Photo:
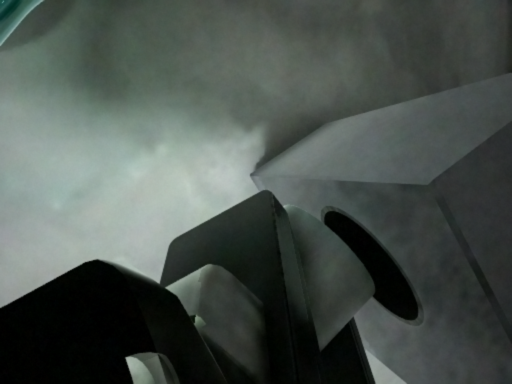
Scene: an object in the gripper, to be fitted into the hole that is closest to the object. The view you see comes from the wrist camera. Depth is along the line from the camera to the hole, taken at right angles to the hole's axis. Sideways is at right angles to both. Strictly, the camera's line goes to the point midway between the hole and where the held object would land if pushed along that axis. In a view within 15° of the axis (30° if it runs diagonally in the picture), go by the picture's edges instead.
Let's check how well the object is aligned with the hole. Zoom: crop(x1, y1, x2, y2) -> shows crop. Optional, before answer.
crop(210, 84, 510, 384)
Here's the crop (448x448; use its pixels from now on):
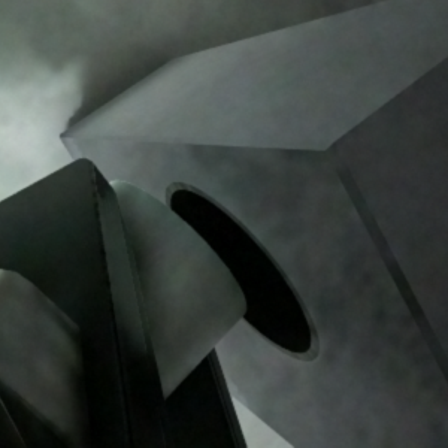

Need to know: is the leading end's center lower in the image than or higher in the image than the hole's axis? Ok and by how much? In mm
higher, 6.6 mm

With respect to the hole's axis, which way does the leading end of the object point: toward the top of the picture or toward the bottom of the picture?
up

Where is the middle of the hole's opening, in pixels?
(233, 270)

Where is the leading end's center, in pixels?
(173, 247)

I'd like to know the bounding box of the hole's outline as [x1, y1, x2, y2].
[170, 189, 311, 353]

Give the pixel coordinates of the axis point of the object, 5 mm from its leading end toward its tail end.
(146, 274)

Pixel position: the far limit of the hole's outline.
(211, 282)

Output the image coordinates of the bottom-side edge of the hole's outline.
(300, 353)

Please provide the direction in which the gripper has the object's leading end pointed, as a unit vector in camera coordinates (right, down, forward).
[0.72, -0.65, 0.23]

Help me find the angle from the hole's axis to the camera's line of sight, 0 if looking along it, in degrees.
73°

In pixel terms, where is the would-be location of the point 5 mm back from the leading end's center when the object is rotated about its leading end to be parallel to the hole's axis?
(142, 270)

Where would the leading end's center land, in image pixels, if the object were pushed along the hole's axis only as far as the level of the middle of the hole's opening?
(200, 227)
